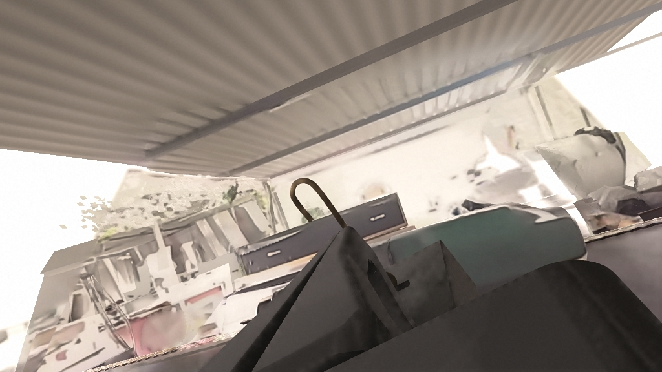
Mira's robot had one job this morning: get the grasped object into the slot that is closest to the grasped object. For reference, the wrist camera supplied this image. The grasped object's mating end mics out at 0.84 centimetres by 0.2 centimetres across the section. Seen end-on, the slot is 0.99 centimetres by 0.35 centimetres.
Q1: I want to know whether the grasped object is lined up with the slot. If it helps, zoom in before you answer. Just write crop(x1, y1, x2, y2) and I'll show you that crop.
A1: crop(350, 250, 450, 350)
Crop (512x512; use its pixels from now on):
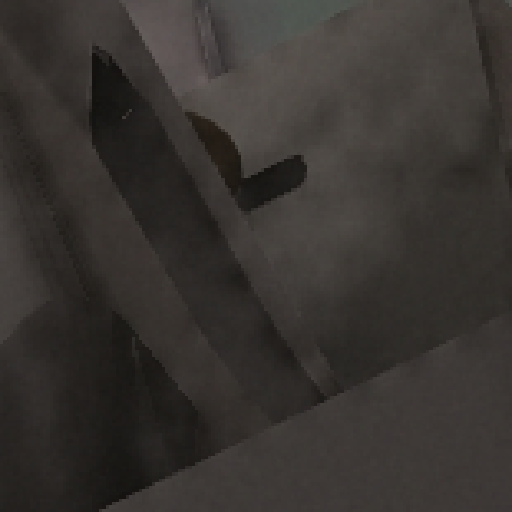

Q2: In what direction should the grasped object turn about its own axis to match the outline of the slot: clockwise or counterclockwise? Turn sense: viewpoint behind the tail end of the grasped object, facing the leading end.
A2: counterclockwise

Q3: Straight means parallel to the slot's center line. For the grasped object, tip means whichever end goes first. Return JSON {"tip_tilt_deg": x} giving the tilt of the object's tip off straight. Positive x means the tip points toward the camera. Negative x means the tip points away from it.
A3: {"tip_tilt_deg": 11}

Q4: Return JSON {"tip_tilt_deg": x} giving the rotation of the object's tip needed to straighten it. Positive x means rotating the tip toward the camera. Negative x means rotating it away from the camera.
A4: {"tip_tilt_deg": -11}

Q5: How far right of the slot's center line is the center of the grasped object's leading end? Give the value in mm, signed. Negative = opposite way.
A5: -2.1

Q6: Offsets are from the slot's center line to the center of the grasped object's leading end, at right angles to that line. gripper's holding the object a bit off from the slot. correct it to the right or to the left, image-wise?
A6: to the right

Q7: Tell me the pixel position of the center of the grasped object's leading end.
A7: (218, 212)

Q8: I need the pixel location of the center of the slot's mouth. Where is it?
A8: (245, 195)

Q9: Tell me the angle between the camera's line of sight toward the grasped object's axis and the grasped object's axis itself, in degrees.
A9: 67°

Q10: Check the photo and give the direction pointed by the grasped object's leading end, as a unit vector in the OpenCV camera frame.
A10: [0.61, 0.79, 0.08]

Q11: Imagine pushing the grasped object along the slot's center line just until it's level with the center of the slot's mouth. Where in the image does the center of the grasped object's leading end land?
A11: (222, 216)
